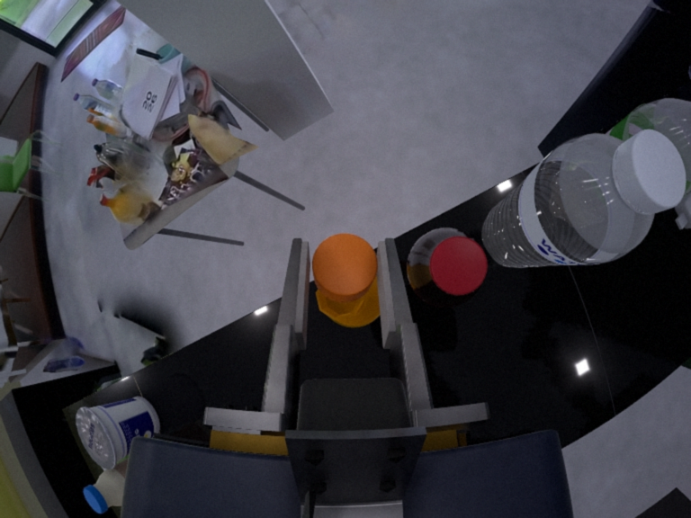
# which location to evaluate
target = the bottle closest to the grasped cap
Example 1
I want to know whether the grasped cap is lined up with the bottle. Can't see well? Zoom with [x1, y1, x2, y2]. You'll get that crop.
[280, 200, 430, 350]
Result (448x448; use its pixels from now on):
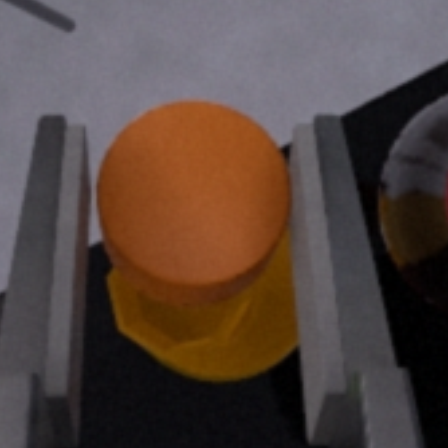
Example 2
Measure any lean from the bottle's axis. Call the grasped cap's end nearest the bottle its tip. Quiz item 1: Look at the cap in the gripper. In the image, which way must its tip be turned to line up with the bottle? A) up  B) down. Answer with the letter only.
A
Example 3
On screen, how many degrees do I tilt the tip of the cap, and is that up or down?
15.2°, up
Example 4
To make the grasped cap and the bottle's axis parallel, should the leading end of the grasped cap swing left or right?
Right
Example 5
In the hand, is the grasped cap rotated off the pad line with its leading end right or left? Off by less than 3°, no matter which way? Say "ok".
ok
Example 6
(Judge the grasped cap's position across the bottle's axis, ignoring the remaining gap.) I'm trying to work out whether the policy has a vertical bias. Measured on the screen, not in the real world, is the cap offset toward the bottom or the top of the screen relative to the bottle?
Top
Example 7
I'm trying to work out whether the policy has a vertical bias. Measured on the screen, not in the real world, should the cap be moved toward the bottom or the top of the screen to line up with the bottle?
Bottom
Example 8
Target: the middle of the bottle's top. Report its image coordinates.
(173, 290)
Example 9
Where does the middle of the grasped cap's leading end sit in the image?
(190, 218)
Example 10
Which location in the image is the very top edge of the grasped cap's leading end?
(189, 132)
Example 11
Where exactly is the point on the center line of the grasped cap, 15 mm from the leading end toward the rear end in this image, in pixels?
(194, 194)
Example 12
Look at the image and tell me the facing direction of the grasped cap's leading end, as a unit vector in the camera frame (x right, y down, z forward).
[-0.04, 0.30, 0.95]
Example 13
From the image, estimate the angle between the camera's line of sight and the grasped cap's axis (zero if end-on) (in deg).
15.2°
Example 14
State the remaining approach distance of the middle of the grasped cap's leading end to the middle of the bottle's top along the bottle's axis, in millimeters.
11.3 mm
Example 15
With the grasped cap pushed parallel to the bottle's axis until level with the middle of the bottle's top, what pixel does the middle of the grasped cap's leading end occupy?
(204, 217)
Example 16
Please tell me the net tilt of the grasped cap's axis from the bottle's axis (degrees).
21.9°
